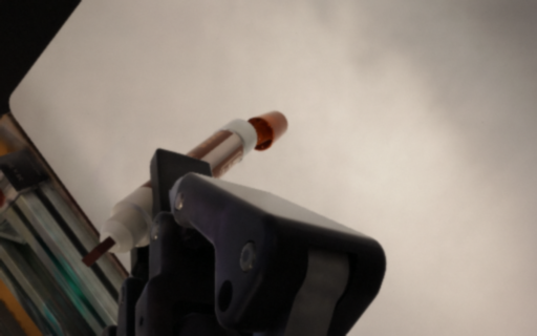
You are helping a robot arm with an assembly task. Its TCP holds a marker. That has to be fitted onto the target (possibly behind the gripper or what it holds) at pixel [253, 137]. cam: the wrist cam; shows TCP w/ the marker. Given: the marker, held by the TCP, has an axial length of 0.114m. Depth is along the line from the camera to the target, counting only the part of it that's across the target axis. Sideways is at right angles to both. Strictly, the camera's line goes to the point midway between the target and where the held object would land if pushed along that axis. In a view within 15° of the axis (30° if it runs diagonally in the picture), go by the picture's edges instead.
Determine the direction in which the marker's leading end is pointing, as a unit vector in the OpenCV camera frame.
[0.34, -0.37, 0.87]
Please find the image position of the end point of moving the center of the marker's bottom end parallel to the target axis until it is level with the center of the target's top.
[249, 130]
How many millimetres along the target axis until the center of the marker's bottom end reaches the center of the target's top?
10.2 mm
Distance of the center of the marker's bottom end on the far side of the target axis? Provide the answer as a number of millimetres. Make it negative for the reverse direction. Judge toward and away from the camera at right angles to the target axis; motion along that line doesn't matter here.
0.1
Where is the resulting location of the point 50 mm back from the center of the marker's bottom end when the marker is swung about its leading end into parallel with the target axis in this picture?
[183, 168]
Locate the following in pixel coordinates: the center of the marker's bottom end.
[240, 136]
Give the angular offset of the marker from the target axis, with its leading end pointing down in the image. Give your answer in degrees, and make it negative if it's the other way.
-5
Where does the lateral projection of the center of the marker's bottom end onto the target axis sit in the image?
[244, 142]
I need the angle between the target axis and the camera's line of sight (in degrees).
31°
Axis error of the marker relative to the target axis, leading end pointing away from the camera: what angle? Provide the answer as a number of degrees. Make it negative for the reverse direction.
2
